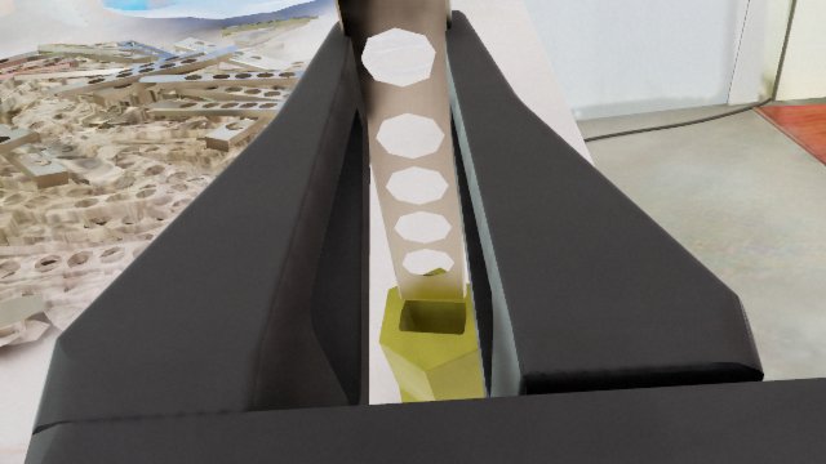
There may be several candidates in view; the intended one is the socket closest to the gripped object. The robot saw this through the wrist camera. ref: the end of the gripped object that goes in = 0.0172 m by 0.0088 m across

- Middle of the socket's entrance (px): (433, 316)
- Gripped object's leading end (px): (433, 287)
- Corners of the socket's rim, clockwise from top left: (403, 299), (467, 302), (464, 334), (397, 331)
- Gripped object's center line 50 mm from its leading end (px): (417, 162)
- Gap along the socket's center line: 10 mm
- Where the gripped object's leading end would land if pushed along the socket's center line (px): (438, 305)
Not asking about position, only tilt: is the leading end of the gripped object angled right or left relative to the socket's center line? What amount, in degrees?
Left, 4°
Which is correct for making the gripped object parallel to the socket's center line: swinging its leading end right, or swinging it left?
Right
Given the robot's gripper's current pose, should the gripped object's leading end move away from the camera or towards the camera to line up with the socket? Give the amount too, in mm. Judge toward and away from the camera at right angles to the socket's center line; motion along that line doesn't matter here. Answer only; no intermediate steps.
Towards, 3 mm
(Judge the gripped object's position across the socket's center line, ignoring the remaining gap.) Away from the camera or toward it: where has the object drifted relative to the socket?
Away from it
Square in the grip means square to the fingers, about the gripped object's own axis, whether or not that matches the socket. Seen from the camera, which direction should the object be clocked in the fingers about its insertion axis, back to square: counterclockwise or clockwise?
counterclockwise
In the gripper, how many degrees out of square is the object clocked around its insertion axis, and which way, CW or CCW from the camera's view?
4° CW
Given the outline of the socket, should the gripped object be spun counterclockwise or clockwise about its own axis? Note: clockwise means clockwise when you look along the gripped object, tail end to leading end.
Clockwise
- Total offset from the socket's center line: 4 mm
